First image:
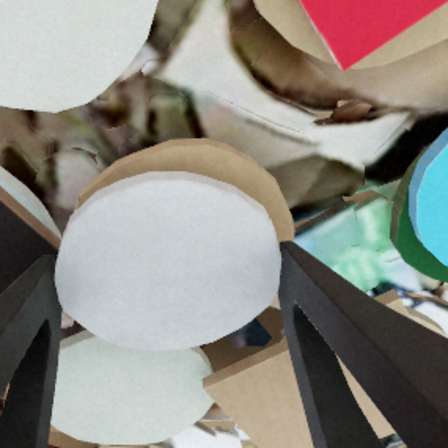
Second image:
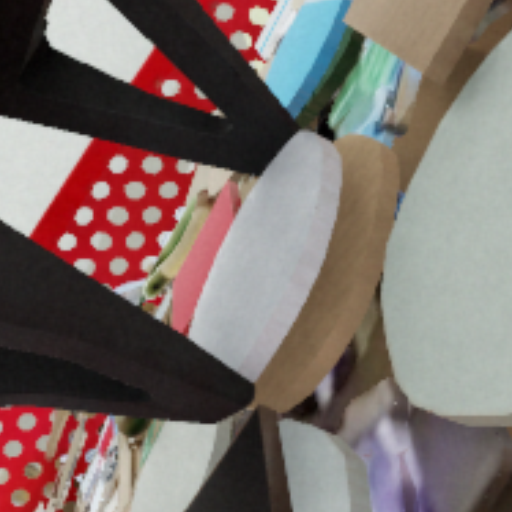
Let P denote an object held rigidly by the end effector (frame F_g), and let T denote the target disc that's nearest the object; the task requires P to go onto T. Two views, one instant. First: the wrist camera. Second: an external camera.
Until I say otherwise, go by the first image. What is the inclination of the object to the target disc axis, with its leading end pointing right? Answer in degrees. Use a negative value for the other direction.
0
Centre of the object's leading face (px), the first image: (168, 267)
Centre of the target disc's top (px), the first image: (179, 248)
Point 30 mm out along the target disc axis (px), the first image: (191, 343)
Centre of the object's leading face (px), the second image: (266, 267)
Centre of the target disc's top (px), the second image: (296, 268)
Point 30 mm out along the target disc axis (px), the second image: (154, 202)
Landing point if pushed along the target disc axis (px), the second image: (294, 281)
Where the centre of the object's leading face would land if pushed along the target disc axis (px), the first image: (166, 251)
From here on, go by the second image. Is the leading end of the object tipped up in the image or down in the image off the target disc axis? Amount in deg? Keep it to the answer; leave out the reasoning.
0°
